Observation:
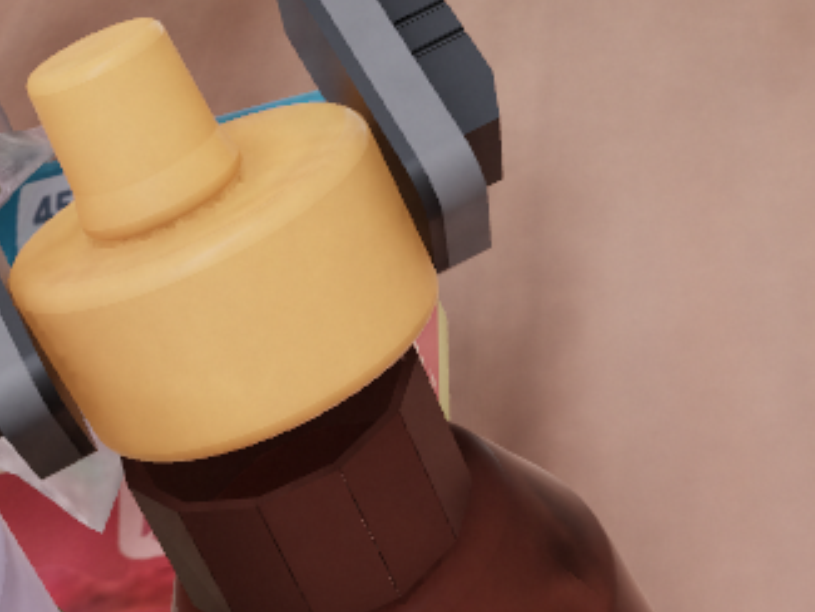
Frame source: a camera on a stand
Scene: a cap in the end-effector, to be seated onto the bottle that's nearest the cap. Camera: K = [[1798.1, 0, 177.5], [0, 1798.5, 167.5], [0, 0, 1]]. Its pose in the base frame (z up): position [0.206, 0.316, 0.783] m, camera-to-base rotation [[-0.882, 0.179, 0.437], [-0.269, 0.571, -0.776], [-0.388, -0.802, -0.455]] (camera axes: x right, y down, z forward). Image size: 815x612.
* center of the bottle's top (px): (263, 396)
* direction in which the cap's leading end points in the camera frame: [0.42, 0.87, 0.26]
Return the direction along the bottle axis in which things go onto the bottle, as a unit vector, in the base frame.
[0.00, 0.00, -1.00]
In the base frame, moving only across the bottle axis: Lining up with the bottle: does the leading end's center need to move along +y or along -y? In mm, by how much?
-y, 1.0 mm
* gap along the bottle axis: 5.7 mm
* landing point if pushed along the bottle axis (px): (288, 399)
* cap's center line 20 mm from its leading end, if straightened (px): (197, 211)
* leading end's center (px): (269, 359)
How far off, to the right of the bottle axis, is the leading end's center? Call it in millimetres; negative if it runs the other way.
2.3
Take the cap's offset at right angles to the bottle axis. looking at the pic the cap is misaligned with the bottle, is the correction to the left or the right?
to the left
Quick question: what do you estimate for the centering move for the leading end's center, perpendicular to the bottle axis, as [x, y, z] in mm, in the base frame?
[3.3, -1.0, 0.0]
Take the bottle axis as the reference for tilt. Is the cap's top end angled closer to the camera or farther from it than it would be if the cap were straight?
It's angled farther from the camera.
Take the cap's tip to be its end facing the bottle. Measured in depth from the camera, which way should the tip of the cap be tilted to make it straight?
Away from the camera
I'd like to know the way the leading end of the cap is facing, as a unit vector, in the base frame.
[-0.10, 0.18, -0.98]
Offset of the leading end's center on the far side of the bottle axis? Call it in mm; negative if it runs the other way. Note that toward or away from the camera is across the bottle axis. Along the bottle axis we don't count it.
-2.5
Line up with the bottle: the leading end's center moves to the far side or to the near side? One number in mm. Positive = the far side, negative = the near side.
2.5
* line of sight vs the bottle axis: 55°
